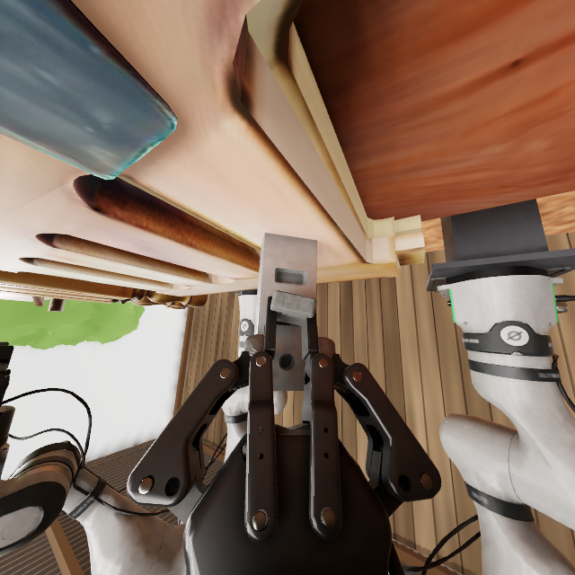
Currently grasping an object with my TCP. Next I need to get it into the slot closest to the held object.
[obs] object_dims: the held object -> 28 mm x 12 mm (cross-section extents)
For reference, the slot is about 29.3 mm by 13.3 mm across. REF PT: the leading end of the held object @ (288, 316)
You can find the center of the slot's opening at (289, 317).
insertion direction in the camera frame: [-0.22, 0.19, 0.96]
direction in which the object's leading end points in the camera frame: [-0.09, 0.34, 0.94]
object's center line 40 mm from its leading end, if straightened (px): (302, 312)
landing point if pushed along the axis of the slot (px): (286, 316)
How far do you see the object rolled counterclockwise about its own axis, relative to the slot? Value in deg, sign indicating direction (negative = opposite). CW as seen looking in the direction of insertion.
-10
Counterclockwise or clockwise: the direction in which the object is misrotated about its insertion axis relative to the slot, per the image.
clockwise
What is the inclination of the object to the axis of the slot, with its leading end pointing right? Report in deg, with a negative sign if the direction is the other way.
7
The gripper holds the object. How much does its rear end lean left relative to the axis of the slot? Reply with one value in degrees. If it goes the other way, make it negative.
7
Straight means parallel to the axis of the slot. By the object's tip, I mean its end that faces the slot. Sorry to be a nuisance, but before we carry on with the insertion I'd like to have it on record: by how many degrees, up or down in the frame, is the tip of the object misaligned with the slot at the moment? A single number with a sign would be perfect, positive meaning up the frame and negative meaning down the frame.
-8°
